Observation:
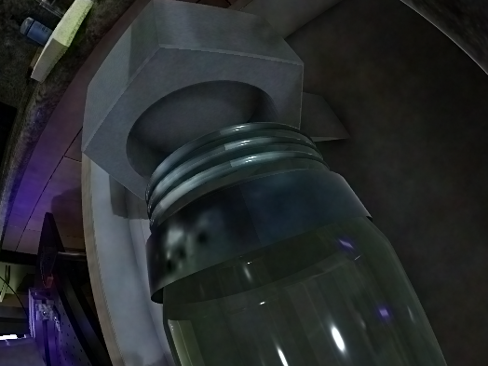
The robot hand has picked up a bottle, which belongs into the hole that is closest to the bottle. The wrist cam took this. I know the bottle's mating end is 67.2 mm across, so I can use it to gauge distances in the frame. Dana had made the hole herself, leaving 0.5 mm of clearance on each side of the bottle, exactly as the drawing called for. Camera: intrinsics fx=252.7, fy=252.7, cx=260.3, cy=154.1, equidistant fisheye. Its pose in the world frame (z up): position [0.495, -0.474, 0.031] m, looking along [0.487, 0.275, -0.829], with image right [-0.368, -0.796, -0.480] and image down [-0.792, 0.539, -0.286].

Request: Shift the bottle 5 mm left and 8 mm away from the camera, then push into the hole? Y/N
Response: No. Swing the bottle's back end 4 deg away from the camera, pivoting on its leading end. Then make that move, and guide it straight in.

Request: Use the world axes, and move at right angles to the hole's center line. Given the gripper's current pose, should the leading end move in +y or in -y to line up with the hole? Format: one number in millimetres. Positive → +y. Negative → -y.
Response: +8

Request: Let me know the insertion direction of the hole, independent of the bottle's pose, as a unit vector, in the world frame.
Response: [1.00, 0.00, 0.00]

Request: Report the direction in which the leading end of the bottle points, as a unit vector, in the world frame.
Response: [1.00, 0.01, -0.07]

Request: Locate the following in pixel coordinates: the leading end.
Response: (234, 185)

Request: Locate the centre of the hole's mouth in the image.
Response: (206, 144)

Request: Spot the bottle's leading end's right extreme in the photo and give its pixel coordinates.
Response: (314, 157)

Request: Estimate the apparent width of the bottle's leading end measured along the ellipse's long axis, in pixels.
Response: 177

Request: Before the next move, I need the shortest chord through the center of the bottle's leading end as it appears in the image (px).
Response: 92

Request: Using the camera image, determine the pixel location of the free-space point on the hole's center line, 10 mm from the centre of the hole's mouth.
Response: (212, 163)

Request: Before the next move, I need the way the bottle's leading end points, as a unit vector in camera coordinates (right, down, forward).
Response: [-0.34, -0.77, 0.55]

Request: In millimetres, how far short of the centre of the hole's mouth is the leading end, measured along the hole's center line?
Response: 26 mm

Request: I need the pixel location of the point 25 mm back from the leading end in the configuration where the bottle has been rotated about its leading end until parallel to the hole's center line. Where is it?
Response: (261, 251)

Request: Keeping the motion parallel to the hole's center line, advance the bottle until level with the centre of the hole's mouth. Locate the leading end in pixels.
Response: (214, 129)
